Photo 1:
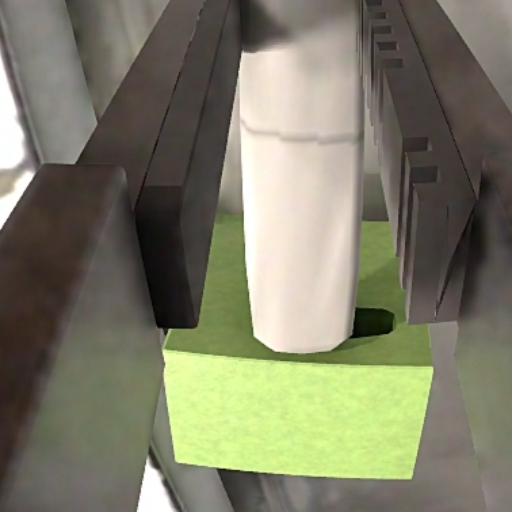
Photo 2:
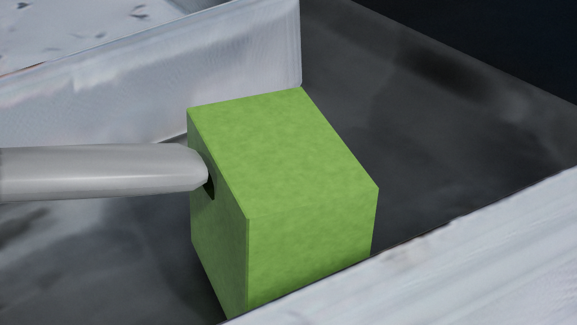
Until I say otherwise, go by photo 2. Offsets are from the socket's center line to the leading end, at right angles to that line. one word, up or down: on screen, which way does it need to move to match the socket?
down
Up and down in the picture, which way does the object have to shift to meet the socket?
Down
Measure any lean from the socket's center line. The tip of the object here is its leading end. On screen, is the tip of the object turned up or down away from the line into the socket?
down
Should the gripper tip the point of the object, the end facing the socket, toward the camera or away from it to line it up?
Toward the camera
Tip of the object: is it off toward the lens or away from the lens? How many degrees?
Away from the lens, 7°
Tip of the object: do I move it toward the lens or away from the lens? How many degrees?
Toward the lens, 7°
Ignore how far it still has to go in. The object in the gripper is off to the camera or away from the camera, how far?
To the camera, 14.5 mm.
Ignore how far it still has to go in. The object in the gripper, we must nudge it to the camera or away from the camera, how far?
Away from the camera, 14.5 mm.
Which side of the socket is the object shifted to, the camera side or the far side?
The camera side, 14.5 mm.
